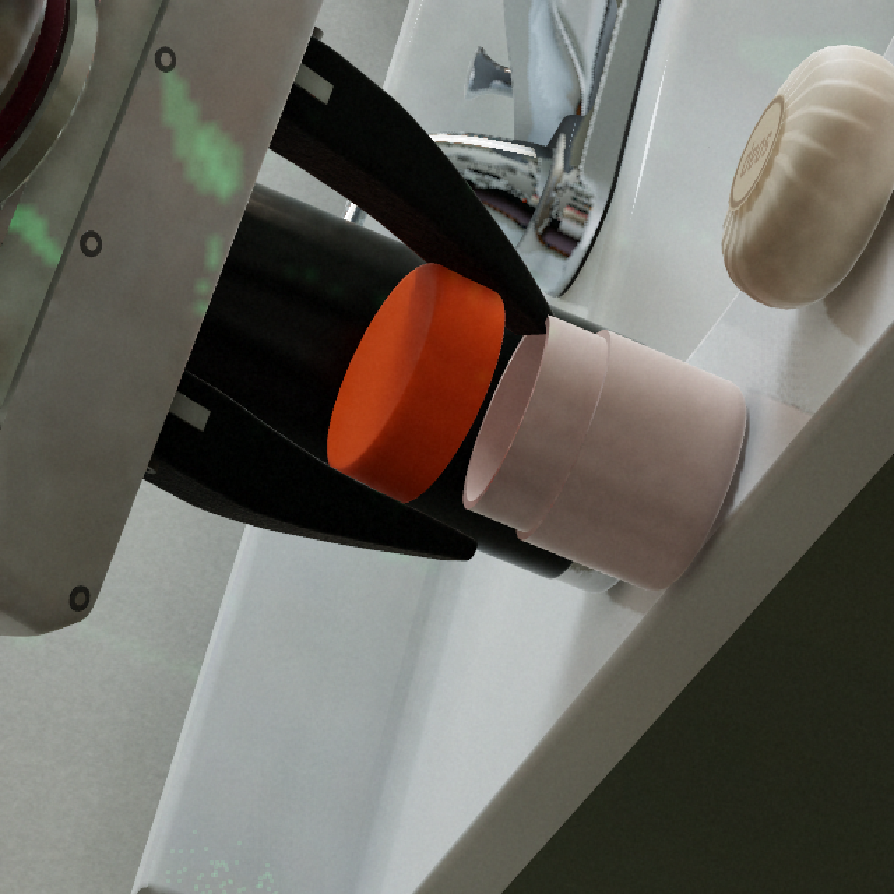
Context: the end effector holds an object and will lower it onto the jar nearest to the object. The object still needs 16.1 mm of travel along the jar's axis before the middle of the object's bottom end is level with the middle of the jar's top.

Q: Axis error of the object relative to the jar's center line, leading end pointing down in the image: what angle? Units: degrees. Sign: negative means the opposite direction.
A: 2.8
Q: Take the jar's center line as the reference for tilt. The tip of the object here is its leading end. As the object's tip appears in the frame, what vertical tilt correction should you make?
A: Tip tilted up
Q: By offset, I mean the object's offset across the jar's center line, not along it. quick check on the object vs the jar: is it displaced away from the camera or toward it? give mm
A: toward the camera, 9 mm
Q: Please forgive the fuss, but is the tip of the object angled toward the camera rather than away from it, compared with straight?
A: No
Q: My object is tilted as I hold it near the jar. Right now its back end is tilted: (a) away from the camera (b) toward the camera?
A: b
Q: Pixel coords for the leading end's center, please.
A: (445, 397)
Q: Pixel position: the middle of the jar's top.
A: (505, 411)
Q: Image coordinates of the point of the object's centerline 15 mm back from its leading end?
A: (390, 371)
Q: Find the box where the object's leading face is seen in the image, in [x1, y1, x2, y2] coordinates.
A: [388, 291, 505, 504]
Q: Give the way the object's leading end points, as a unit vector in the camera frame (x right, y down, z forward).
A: [0.86, 0.40, 0.30]
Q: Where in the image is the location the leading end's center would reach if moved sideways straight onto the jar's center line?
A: (444, 386)
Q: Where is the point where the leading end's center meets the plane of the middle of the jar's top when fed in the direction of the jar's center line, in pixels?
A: (508, 423)
